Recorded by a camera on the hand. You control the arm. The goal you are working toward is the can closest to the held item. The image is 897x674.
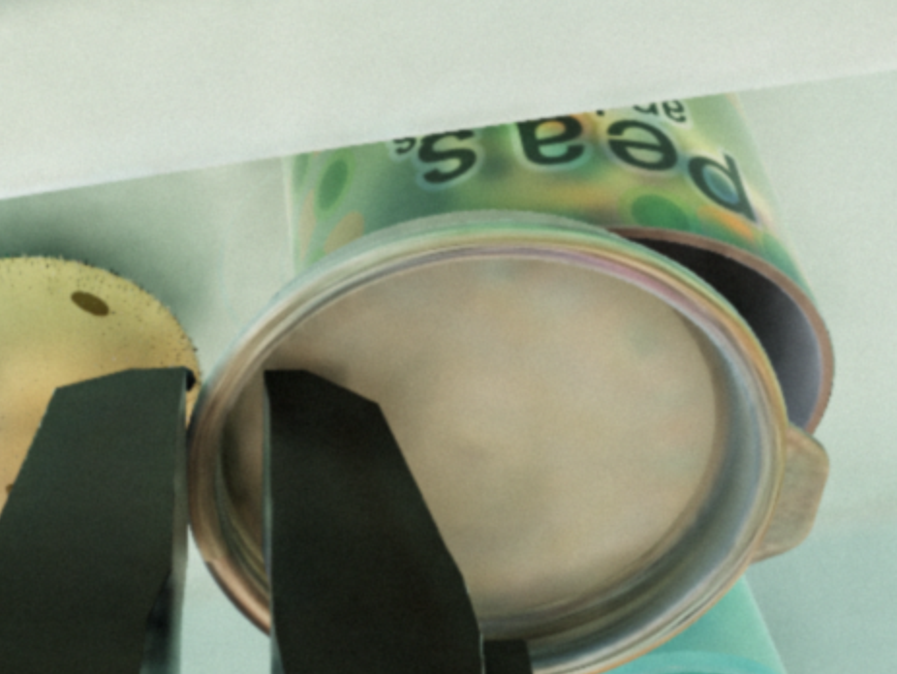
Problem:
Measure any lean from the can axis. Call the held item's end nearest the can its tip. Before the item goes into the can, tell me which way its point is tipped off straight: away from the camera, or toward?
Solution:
Away
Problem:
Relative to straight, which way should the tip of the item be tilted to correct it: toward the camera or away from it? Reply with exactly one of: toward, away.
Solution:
toward
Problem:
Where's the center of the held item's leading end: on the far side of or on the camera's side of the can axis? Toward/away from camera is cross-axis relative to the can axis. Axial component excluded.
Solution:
camera's side
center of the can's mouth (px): (569, 413)
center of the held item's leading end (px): (474, 429)
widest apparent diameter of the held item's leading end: 527 px
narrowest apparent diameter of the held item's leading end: 409 px
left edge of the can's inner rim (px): (326, 457)
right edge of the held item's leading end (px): (737, 379)
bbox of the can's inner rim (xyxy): [324, 239, 822, 558]
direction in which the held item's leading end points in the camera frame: [0.00, -0.50, 0.87]
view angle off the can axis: 52 degrees
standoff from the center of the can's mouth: 10.9 mm
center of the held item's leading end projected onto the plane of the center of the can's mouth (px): (460, 355)
